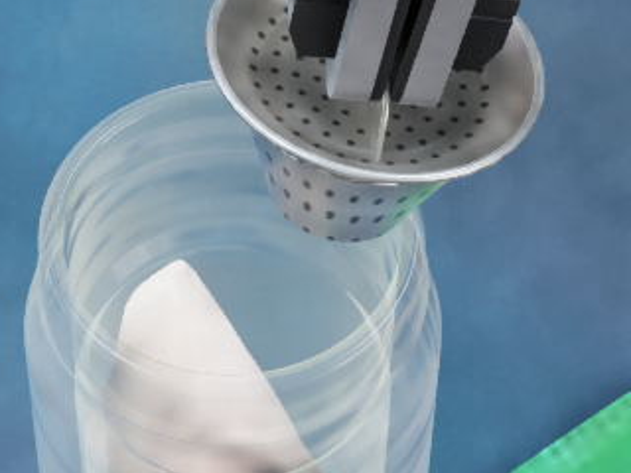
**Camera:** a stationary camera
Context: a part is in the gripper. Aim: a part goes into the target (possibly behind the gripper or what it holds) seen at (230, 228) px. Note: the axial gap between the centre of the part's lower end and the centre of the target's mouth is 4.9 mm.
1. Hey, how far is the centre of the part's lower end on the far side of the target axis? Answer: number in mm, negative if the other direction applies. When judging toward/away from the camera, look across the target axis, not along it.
3.5
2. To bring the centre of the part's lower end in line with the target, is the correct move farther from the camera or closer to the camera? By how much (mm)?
closer, 3.5 mm
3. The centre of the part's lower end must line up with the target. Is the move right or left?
left
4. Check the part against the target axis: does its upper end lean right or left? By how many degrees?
right, 9°
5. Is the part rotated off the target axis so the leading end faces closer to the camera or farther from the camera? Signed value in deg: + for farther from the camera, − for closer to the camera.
-8
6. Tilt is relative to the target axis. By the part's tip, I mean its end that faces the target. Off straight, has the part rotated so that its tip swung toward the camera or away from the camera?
Toward the camera
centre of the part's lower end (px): (337, 189)
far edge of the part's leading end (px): (336, 136)
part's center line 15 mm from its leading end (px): (358, 116)
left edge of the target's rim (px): (60, 225)
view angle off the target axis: 35°
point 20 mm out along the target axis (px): (230, 145)
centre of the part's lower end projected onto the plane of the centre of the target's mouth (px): (336, 209)
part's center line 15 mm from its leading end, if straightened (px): (340, 126)
